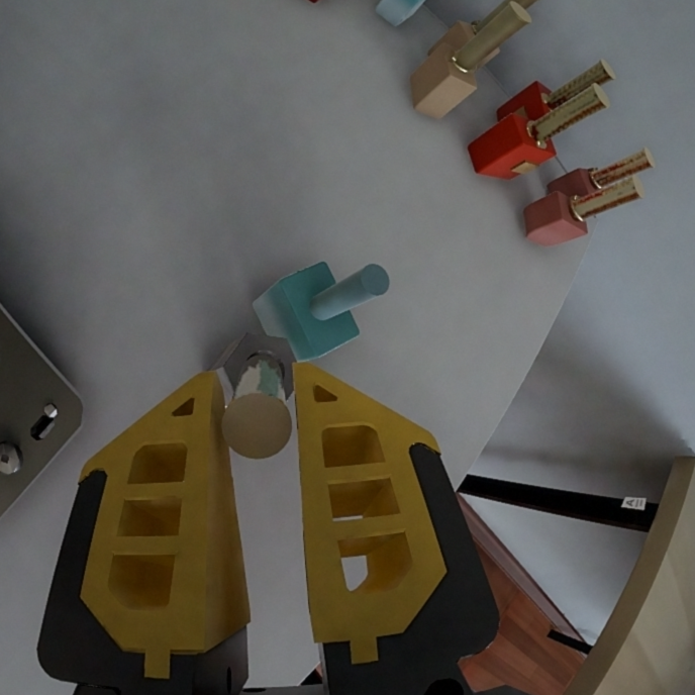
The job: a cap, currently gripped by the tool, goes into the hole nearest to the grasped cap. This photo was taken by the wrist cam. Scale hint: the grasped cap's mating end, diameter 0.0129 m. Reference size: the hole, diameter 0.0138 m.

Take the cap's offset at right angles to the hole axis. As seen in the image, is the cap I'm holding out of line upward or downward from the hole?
downward

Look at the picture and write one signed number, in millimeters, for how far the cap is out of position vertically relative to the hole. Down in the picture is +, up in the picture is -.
+0.8 mm

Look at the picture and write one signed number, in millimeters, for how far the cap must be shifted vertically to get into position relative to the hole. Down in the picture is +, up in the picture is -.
-0.8 mm

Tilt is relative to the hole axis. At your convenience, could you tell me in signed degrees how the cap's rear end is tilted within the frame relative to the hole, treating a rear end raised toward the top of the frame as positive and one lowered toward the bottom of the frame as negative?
-13.0°

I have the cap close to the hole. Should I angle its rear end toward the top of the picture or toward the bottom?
Top

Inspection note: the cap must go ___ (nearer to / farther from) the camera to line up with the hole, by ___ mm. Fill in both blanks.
Farther from, 3.2 mm

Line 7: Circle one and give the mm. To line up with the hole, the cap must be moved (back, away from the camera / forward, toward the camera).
Back, away from the camera, 3.2 mm

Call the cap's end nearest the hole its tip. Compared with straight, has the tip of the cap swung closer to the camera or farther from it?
farther

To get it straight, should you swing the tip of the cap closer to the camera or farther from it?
closer
